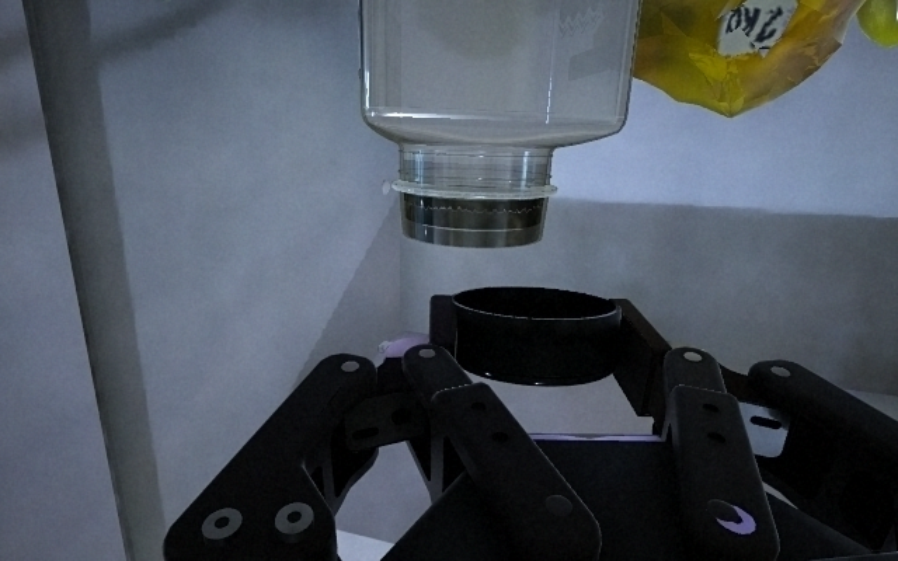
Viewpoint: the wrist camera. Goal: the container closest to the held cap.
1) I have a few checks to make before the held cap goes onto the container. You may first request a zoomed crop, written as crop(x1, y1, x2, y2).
crop(360, 41, 880, 561)
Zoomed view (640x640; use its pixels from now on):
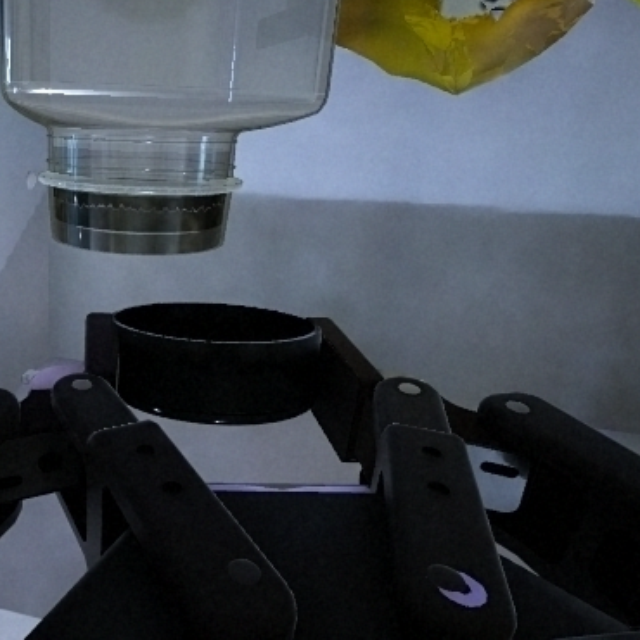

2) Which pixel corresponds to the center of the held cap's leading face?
(212, 319)

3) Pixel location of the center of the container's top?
(137, 237)

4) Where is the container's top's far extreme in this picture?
(142, 223)

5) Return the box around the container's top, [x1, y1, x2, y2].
[50, 223, 224, 256]

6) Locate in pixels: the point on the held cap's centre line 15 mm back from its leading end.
(209, 374)

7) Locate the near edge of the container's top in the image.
(130, 255)

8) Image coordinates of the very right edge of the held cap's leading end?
(319, 324)

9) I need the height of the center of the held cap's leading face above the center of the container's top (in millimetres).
18.0 mm

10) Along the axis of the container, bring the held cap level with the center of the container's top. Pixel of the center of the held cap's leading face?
(217, 252)

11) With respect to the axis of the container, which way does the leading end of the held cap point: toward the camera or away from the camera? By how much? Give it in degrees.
away, 7 degrees

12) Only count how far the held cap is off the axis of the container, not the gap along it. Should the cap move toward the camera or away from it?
away

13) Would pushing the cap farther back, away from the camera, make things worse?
No

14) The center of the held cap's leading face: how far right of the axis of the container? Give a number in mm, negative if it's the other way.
21.7

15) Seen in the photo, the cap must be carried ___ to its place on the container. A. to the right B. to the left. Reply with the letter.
B
